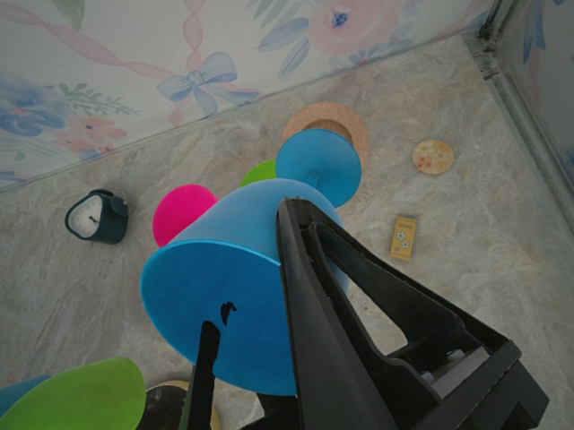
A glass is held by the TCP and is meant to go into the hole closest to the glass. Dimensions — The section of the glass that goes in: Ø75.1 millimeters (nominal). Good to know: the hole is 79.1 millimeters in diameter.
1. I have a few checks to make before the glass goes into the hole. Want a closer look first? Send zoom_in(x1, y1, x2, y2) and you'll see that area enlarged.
zoom_in(150, 80, 450, 380)
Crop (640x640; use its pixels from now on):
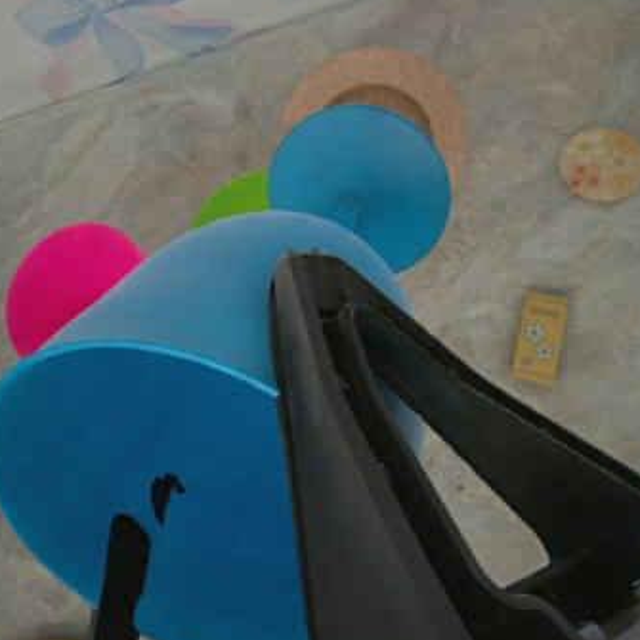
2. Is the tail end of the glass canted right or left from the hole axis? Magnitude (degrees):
left, 10°
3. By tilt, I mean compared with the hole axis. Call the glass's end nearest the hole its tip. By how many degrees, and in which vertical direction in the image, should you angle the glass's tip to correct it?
8° down
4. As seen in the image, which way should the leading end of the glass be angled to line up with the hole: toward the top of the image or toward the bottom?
bottom
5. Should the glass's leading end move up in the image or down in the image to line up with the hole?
down
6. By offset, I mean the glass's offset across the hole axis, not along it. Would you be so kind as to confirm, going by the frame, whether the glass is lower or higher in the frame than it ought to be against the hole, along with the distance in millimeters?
Higher, 3 mm
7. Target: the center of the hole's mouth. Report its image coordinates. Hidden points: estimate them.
(370, 148)
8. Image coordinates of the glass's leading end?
(356, 197)
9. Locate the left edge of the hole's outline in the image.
(309, 147)
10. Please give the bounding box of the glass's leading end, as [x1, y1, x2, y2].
[268, 103, 450, 278]
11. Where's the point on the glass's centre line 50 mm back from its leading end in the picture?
(327, 250)
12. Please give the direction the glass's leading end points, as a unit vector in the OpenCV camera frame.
[0.28, -0.48, 0.83]
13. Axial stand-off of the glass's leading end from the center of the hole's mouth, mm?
Hard to tell from nearly end-on: probably 135 to 176 mm. A side view would help.
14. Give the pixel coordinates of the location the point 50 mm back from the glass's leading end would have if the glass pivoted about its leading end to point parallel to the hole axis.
(352, 232)
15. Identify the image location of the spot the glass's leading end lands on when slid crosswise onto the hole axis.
(370, 205)
